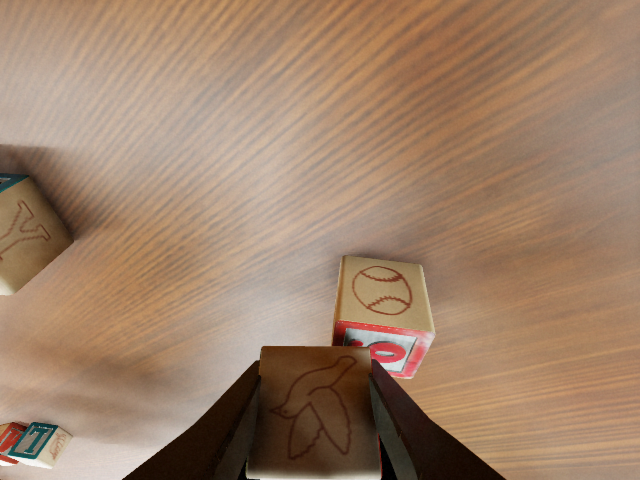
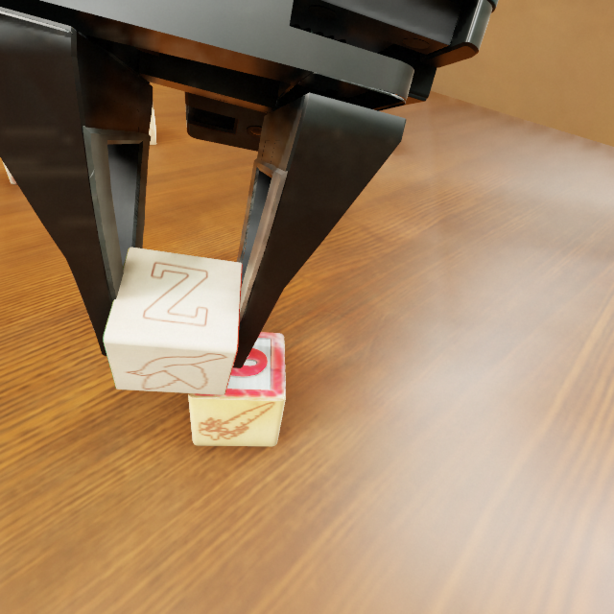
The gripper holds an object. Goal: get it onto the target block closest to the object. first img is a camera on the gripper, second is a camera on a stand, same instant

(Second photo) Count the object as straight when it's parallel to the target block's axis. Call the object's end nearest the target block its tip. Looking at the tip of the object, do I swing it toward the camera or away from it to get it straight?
Toward
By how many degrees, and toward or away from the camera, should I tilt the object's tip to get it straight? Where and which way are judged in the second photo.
13 degrees, toward the camera.
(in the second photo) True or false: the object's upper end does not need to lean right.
true
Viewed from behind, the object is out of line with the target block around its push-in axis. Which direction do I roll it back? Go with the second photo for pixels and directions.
Clockwise
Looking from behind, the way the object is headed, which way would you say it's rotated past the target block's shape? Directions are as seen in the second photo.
Counterclockwise.
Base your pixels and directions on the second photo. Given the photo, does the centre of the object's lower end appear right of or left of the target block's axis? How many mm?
Left, 19.3 mm
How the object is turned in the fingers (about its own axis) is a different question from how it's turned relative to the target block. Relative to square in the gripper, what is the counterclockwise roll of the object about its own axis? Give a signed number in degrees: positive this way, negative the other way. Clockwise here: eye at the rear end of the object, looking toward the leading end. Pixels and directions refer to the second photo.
0
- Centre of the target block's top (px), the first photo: [377, 352]
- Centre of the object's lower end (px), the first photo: [316, 360]
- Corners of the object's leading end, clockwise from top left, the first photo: [260, 343], [370, 344], [359, 373], [273, 372]
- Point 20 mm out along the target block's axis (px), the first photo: [379, 419]
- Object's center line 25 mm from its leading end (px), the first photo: [314, 457]
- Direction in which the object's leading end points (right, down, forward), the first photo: [0.01, -0.79, 0.61]
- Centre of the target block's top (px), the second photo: [240, 361]
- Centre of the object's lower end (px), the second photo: [179, 350]
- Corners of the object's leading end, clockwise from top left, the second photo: [136, 306], [230, 316], [225, 397], [115, 391]
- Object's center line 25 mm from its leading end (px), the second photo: [180, 304]
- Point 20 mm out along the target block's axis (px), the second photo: [242, 318]
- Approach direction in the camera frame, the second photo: [-0.15, 0.74, 0.66]
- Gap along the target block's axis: 5.1 mm
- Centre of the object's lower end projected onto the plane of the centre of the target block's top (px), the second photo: [180, 360]
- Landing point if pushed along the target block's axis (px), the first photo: [318, 345]
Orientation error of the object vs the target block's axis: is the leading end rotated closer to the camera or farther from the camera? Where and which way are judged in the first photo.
Closer
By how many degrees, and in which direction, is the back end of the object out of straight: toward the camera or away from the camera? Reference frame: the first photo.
13°, away from the camera
